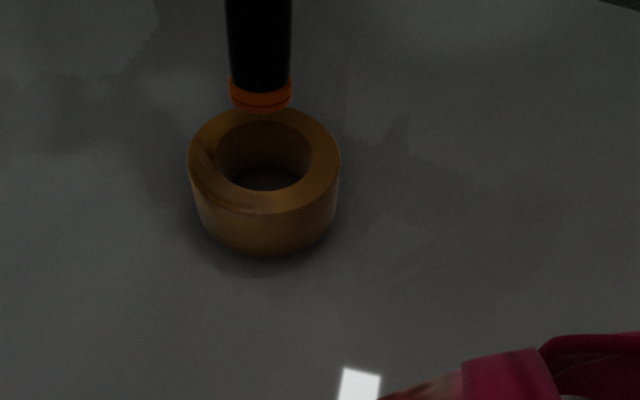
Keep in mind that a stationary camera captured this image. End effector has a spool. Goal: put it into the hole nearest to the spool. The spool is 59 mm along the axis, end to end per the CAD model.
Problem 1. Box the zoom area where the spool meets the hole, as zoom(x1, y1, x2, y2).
zoom(80, 0, 420, 340)
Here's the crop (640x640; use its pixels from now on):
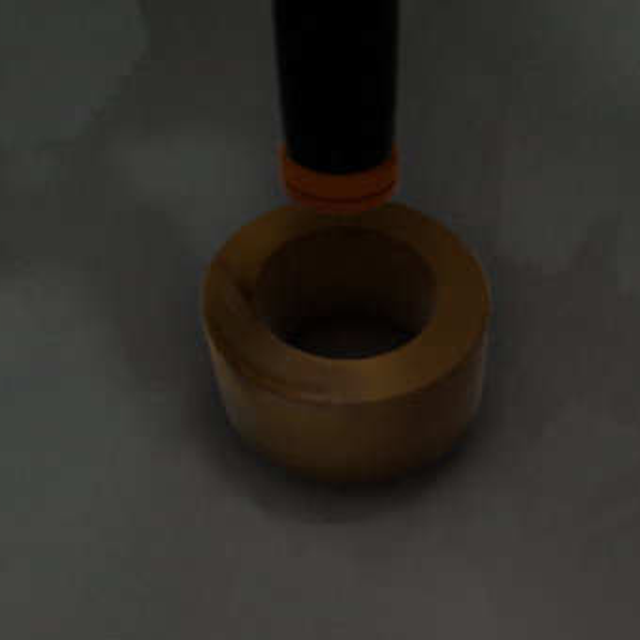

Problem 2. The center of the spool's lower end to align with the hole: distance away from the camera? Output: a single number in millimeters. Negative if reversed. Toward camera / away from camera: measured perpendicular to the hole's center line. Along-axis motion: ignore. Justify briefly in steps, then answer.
Bottom at (340, 182), hole at (347, 289)
Gap along the axis ≈ 10.2 mm
Pushed straight in, it lands at (343, 232)
Its miss has a component of 56.5 px away from the camera
Scale that way ≈ 4.47 px/mm
Offset = 56.5 / 4.47 = 12.6 mm
So: -12.6

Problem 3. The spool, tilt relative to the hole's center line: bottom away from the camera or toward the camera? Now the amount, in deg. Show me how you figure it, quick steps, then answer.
If it were straight, the spool would be seen about 51° from end-on
It's seen about 57° from end-on
Its rear end leans 57 - 51 = 6° away from the camera, so its bottom points toward the camera
So: 6° toward
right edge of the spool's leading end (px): (398, 181)
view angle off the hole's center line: 45°
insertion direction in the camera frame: [-0.04, 0.63, 0.77]
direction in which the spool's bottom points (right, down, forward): [-0.06, 0.71, 0.70]
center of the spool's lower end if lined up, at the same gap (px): (343, 239)
